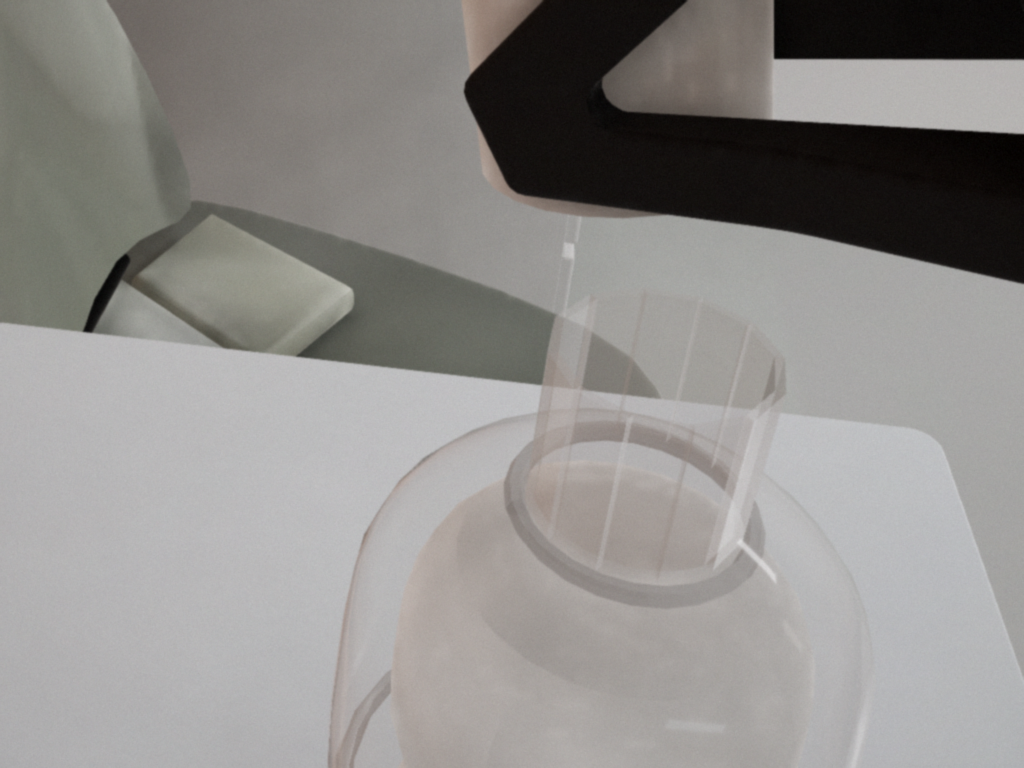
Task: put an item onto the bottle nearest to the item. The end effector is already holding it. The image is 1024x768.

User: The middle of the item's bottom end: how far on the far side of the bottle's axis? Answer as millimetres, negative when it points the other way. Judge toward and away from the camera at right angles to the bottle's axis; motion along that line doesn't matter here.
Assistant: 6.8
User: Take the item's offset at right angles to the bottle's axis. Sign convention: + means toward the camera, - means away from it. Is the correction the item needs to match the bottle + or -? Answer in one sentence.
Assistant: The correction is +.
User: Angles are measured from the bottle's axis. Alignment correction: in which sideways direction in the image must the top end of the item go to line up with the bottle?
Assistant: Right
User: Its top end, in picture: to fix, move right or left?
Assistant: right
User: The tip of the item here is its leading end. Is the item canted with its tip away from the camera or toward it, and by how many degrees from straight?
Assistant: Tip toward the camera, 2°
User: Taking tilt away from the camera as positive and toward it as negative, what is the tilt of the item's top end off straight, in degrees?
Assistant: +2°
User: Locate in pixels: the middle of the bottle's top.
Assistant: (668, 354)
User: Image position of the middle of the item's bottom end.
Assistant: (625, 155)
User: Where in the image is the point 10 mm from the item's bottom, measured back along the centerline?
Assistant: (621, 80)
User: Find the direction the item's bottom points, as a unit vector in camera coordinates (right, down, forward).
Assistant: [0.09, 0.84, 0.53]
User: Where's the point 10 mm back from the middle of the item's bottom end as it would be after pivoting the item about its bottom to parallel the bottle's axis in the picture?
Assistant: (638, 82)
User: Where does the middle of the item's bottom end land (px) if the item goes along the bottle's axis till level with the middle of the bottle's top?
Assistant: (596, 311)
